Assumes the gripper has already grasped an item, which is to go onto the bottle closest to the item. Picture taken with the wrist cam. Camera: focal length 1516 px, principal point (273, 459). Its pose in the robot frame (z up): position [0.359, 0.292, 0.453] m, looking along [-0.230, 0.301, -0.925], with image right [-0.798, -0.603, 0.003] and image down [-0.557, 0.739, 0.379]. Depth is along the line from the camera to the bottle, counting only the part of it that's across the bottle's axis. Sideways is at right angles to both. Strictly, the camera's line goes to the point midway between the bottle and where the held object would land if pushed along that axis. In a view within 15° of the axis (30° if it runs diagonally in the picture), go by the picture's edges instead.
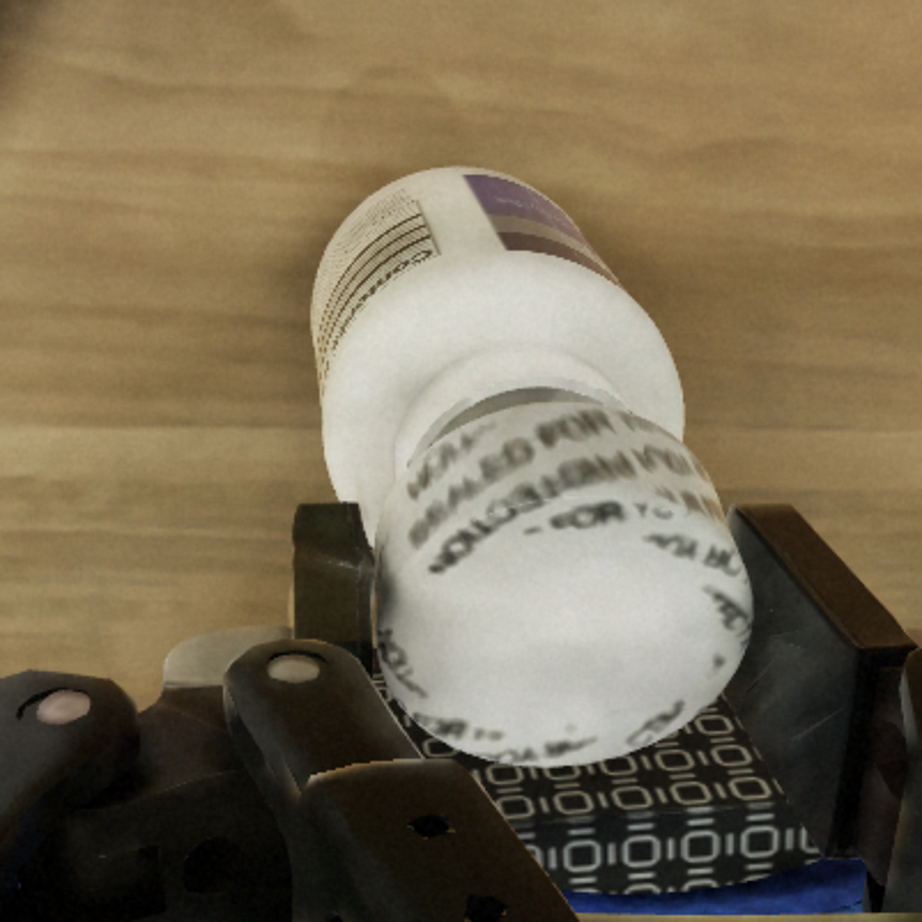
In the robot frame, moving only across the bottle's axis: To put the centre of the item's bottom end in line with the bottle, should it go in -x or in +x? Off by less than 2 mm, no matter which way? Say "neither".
neither

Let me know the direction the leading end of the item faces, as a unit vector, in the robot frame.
[0.17, -0.21, -0.96]

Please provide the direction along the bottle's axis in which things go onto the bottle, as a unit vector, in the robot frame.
[0.00, 0.00, -1.00]

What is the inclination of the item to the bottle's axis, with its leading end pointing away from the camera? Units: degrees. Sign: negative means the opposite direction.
-15

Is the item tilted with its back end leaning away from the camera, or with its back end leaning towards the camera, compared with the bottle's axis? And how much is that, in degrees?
Away, 15 degrees

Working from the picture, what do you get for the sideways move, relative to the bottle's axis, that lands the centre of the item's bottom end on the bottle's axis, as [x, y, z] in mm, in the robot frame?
[0.3, -0.2, 0.0]

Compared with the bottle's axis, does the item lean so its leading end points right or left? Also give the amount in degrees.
Right, 6 degrees

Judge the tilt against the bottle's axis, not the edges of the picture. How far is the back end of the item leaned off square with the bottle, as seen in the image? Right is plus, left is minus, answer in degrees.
-6°
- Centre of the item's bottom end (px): (544, 534)
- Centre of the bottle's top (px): (532, 502)
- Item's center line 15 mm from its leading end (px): (566, 630)
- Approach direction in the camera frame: [0.00, -0.38, 0.93]
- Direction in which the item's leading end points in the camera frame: [-0.01, -0.62, 0.79]
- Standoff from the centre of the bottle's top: 8.0 mm
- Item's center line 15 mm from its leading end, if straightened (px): (569, 596)
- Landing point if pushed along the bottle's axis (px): (533, 504)
